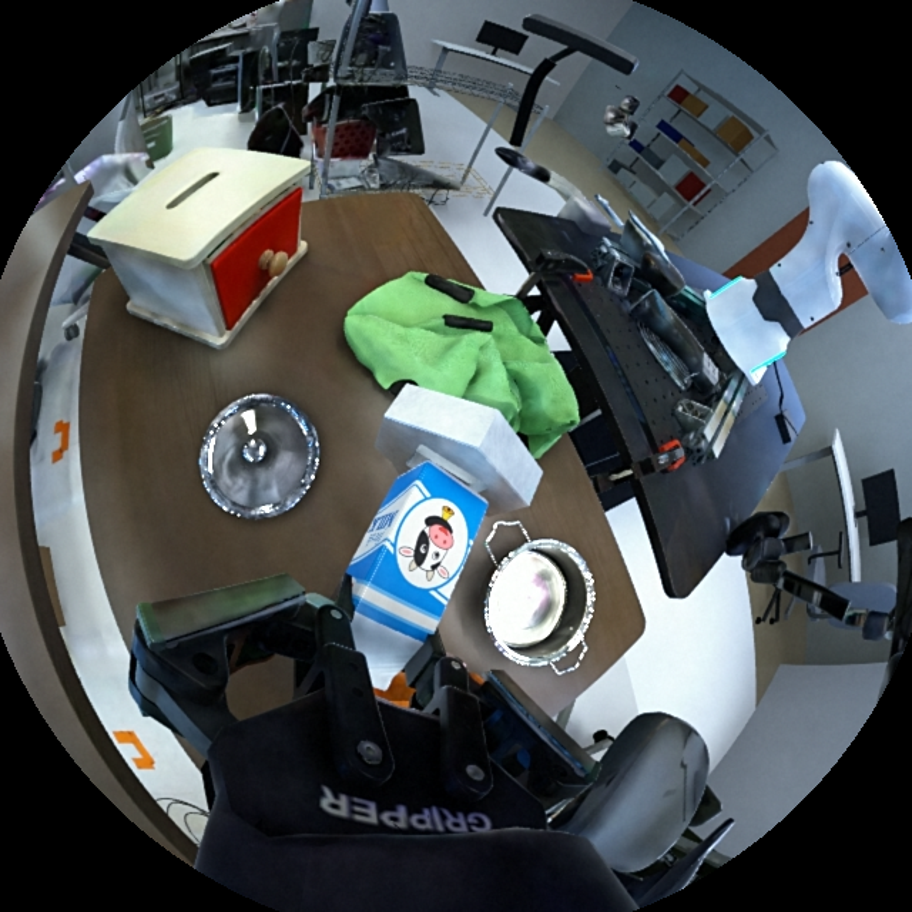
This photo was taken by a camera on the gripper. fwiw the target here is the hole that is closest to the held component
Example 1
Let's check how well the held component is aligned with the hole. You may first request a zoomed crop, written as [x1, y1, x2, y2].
[260, 370, 590, 700]
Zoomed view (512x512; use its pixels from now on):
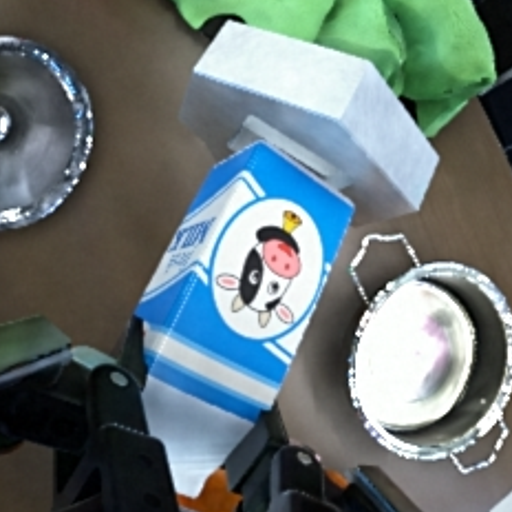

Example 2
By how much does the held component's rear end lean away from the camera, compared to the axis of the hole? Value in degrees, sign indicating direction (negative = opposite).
-8

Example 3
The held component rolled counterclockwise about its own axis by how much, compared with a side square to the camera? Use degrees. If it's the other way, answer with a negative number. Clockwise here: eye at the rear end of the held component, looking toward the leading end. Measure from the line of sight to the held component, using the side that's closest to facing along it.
-21

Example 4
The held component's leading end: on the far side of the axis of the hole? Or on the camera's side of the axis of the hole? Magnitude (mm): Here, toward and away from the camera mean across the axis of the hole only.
Unclear from this view: somewhere between 9.0 mm to the camera's side and 1.0 mm to the far side. I'd look again from closer, or from another side.

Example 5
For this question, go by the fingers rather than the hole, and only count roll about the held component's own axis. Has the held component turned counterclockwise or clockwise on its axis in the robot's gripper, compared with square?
Clockwise

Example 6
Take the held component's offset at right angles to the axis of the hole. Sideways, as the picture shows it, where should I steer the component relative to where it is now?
Further left

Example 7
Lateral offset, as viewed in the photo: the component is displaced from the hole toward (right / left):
Right

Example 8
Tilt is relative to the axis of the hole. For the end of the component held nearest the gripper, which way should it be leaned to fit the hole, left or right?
left

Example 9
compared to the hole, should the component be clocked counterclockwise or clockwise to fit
counterclockwise
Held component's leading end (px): [282, 182]
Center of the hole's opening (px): [286, 162]
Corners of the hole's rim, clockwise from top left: [249, 113], [358, 181], [315, 200], [225, 145]
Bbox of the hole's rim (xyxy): [225, 113, 358, 200]
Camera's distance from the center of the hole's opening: 18.1 cm
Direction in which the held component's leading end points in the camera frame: [0.38, -0.77, 0.52]
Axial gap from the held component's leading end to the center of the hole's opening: 7.4 mm
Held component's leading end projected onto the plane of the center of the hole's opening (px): [292, 164]
